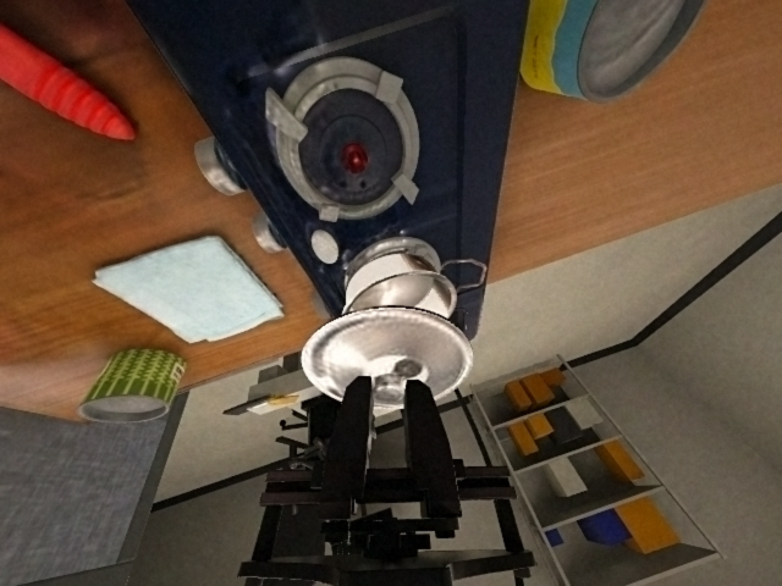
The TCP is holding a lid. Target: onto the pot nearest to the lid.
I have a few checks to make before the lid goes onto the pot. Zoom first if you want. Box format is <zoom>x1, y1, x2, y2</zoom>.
<zoom>150, 140, 480, 470</zoom>
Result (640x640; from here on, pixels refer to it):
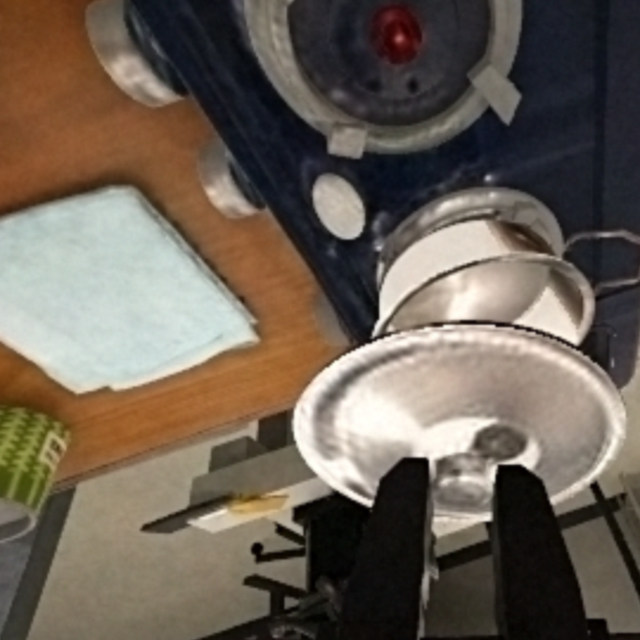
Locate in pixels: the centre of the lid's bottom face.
(462, 439)
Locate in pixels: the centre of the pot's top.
(485, 344)
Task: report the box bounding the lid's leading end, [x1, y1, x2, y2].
[294, 319, 624, 517]
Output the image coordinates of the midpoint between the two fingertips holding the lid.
(461, 472)
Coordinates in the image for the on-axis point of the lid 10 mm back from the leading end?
(462, 471)
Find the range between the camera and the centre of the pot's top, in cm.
18.2 cm
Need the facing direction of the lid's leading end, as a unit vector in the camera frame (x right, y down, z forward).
[-0.02, -0.62, 0.78]
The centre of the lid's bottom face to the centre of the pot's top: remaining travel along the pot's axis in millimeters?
46 mm
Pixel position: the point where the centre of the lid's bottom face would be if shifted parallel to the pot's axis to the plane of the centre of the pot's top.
(432, 324)
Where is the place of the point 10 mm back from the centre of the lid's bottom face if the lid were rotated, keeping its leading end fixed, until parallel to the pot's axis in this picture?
(471, 472)
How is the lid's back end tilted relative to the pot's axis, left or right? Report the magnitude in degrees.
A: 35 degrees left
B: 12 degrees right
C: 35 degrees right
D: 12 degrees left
D
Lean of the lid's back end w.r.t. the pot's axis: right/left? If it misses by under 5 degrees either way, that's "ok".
Left
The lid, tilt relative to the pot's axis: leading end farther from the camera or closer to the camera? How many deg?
10 degrees farther
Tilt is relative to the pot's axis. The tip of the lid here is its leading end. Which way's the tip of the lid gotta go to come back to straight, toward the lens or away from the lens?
Toward
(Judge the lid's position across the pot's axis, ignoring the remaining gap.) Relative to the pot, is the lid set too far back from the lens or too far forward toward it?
Too far forward toward the lens, 22 mm.
